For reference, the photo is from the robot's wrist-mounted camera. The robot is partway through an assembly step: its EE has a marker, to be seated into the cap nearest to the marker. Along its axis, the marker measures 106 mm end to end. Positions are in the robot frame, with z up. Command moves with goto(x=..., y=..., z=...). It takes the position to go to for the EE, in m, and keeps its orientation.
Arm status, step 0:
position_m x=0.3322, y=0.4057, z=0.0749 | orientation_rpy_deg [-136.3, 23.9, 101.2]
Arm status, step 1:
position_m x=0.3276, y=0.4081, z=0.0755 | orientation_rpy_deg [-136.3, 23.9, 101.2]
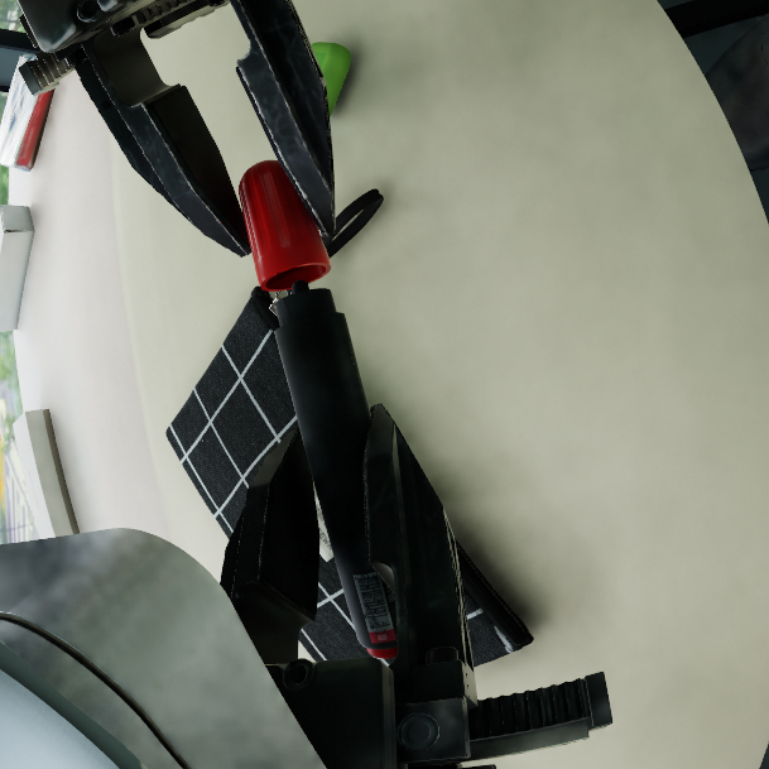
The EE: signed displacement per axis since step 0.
x=-0.0046, y=0.0024, z=0.0006
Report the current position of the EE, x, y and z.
x=0.3276, y=0.4081, z=0.0755
